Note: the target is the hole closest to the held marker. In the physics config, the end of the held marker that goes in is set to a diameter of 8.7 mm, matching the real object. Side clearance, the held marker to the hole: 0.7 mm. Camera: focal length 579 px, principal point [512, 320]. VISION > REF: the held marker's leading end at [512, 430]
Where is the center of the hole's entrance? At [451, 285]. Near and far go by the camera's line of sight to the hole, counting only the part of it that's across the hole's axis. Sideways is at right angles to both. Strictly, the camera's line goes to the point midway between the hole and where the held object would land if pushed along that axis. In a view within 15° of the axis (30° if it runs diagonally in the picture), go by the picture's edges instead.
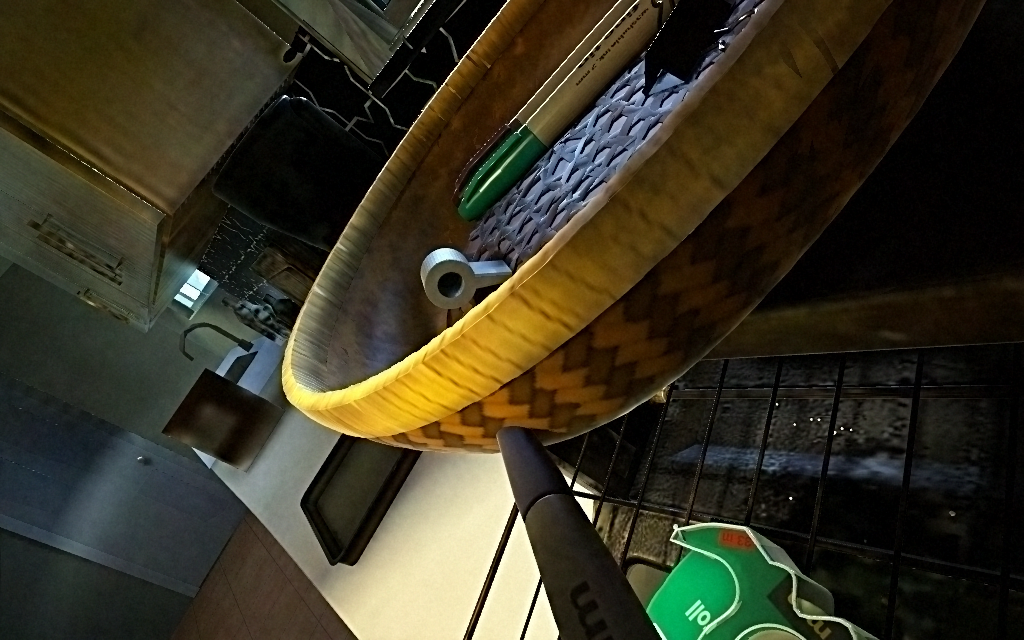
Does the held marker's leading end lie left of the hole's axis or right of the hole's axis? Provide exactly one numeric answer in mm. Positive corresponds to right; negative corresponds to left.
-0.5
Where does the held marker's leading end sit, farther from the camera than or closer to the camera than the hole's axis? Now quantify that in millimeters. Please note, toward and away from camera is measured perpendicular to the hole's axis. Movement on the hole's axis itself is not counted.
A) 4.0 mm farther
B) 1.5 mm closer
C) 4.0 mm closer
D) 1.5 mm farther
C
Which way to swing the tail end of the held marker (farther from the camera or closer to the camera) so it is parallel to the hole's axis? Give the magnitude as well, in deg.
Closer, 2°
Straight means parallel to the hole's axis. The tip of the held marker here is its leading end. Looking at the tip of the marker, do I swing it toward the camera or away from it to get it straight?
Away
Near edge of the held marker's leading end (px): [506, 417]
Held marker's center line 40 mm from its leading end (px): [585, 587]
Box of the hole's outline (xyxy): [437, 271, 464, 297]
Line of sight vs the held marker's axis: 37°
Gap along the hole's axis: 106.2 mm
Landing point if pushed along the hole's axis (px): [445, 276]
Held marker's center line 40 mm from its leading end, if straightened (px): [578, 583]
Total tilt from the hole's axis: 2°
